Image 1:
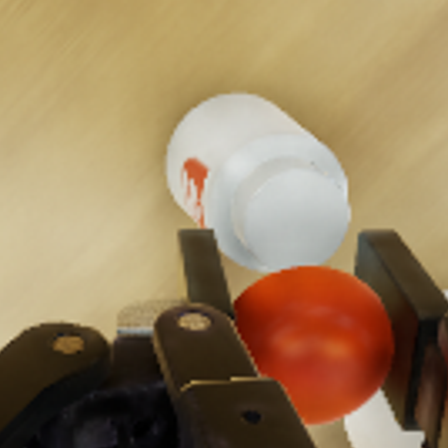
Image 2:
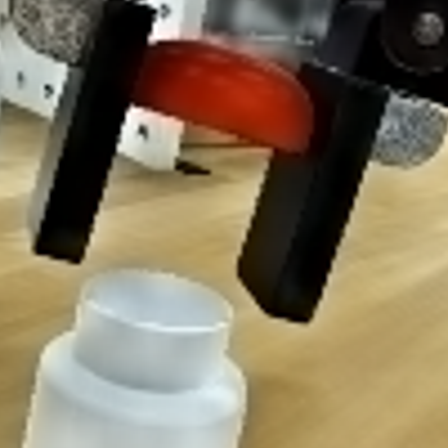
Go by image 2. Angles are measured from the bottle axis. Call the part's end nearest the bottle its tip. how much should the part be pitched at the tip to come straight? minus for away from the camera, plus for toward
-10°

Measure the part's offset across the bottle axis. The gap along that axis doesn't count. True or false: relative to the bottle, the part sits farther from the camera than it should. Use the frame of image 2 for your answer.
True

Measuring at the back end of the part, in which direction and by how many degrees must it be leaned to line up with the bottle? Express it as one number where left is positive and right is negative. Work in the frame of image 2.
+6°

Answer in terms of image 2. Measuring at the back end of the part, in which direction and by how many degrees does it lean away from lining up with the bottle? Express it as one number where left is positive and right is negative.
-6°

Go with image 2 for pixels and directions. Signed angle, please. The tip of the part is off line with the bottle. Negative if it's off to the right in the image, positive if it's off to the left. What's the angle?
6°

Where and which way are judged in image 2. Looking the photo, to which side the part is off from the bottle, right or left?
Right

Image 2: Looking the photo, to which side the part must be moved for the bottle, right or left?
Left
